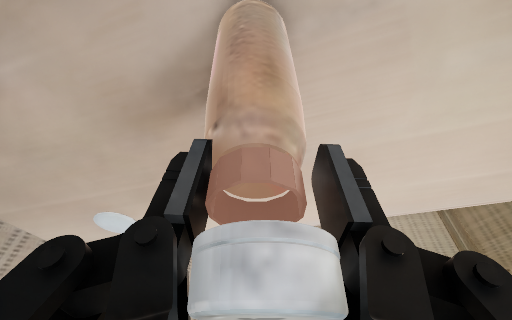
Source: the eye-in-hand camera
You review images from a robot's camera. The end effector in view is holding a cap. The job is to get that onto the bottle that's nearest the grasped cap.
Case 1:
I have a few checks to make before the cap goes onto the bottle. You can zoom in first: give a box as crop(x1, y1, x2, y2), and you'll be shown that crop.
crop(140, 70, 390, 320)
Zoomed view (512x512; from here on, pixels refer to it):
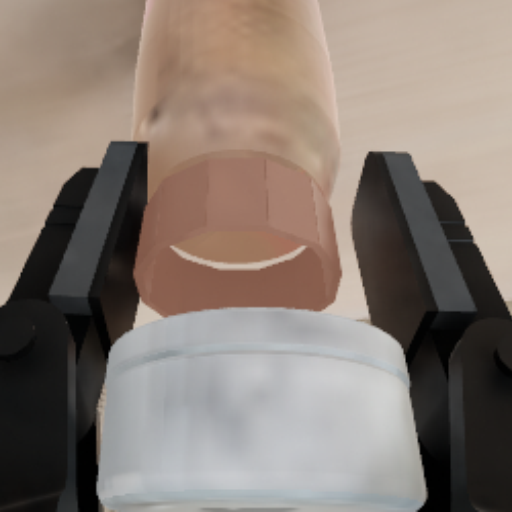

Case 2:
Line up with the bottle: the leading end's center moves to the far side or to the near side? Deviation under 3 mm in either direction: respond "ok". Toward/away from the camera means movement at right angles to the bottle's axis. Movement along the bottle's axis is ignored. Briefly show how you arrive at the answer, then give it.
Leading end at [255, 364], bottle at [237, 289]
Gap along the axis ≈ 14.6 mm
Pushed straight on, it lands at [254, 276]
Its miss has a component of 12.6 px to the near side
Scale that way ≈ 3.22 px/mm
Offset = 12.6 / 3.22 = 3.9 mm
Answer: Far side

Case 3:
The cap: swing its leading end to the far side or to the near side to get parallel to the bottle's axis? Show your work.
Leading end at [255, 364]
10 mm back along its center line: [256, 443]
If it were straight, that would be at [256, 441]
The difference has a component of 2.3 px to the far side
At about 2.29 px/mm, that's 2.3 / 2.29 = 1.0 mm
Its tail end leans asin(1.0 / 10) = 6° that way, so its leading end points to the near side
Answer: Far side
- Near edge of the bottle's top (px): [236, 224]
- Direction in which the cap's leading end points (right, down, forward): [0.01, -0.79, 0.61]
